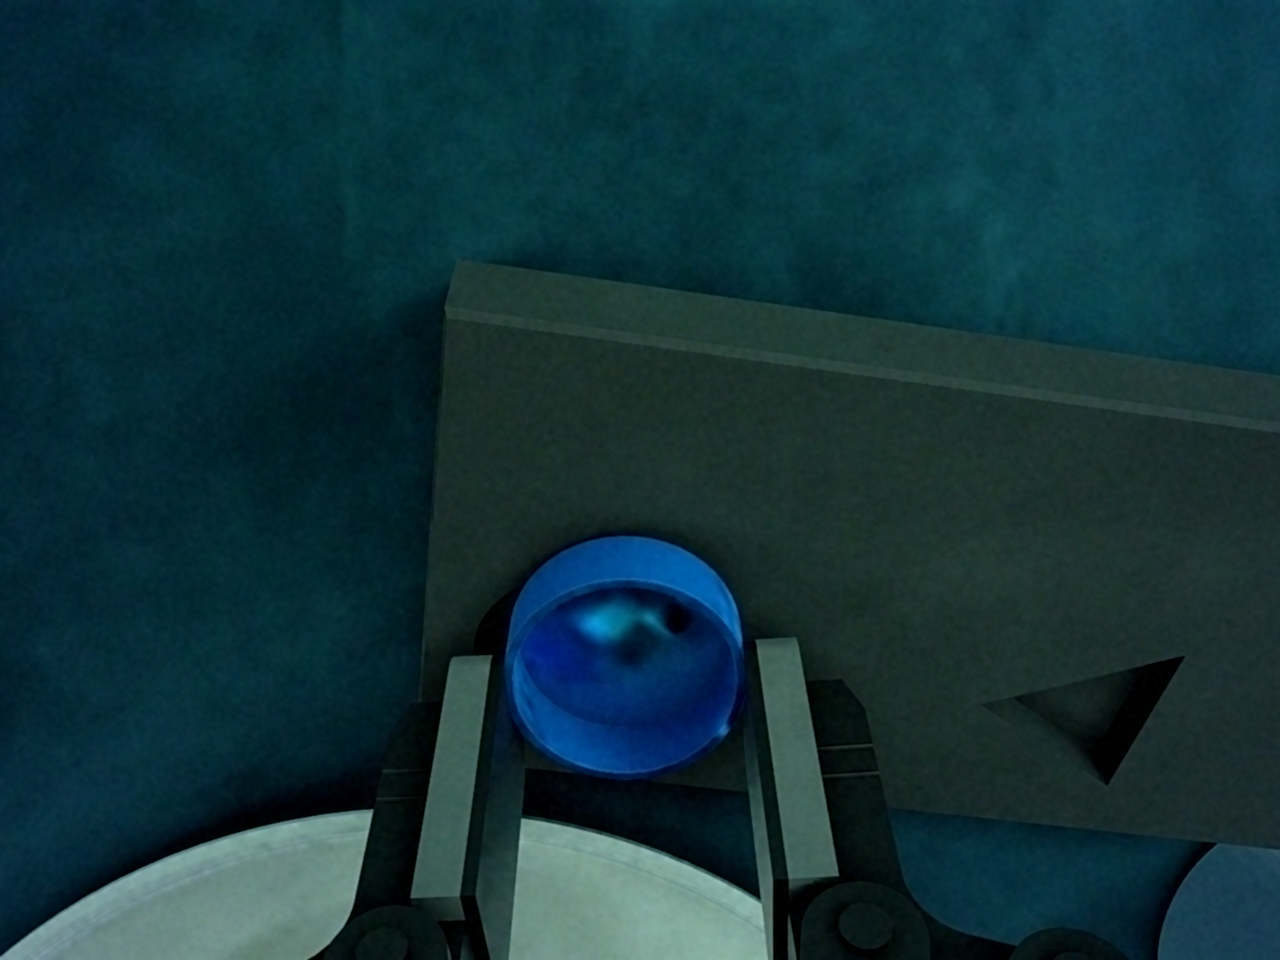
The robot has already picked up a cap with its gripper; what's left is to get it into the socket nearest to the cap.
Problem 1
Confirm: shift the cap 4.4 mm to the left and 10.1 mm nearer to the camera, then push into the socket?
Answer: Not yet. That move goes the wrong way. Swing the cap's back end 11.6 degrees further from the camera, pivoting on its leading end. Move the cap 4.4 mm to the left and 10.1 mm further from the camera. Then slide it straight in.
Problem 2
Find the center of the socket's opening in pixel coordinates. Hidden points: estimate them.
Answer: (591, 659)
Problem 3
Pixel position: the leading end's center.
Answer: (625, 635)
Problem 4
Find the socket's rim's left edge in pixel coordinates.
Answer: (473, 654)
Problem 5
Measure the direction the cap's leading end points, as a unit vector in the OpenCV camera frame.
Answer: [-0.01, -0.44, 0.90]
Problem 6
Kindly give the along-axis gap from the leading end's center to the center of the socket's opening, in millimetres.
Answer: 5.2 mm
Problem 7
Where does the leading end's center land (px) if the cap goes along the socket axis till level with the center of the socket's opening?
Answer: (626, 607)
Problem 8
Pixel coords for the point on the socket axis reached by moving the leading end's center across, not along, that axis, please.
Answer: (589, 687)
